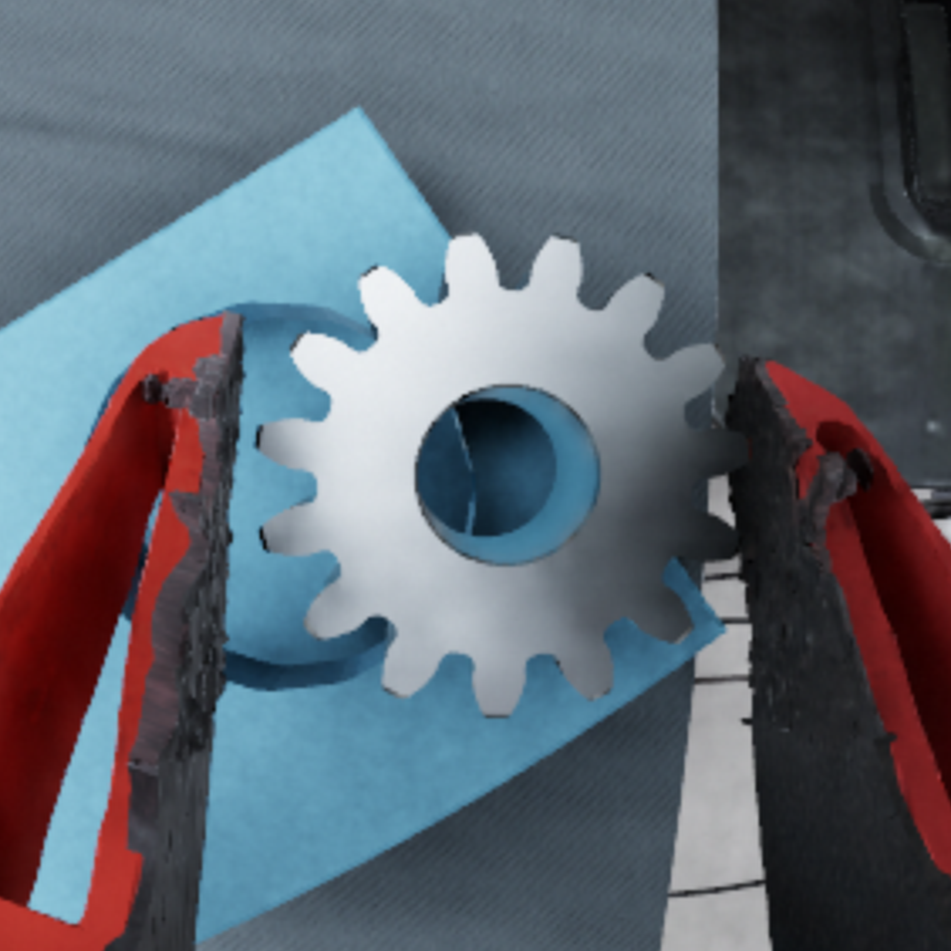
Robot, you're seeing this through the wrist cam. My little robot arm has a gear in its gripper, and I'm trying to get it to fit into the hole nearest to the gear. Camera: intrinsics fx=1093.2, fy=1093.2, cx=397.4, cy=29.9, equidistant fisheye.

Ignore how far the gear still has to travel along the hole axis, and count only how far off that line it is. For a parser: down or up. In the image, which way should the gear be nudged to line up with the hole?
down
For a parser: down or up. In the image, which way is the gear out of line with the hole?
up
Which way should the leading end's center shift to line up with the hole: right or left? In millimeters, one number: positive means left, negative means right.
23
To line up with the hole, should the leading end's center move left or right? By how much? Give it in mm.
Left, 23 mm
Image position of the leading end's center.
[485, 467]
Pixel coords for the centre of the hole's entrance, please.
[272, 497]
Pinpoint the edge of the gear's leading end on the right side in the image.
[682, 459]
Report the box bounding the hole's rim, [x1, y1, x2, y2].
[81, 301, 474, 688]
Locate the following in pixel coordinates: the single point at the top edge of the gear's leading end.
[483, 272]
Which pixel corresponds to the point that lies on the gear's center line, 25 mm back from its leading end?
[507, 475]
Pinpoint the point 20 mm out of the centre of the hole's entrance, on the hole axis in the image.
[240, 506]
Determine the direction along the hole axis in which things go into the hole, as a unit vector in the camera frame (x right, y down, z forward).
[0.03, 0.37, 0.93]
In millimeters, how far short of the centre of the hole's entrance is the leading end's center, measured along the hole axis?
Unclear from nearly end-on: probably 0 to 11 mm. A look from the side would settle it.
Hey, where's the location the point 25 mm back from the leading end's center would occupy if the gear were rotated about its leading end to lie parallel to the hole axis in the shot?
[499, 473]
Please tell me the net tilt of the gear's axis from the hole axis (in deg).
2°
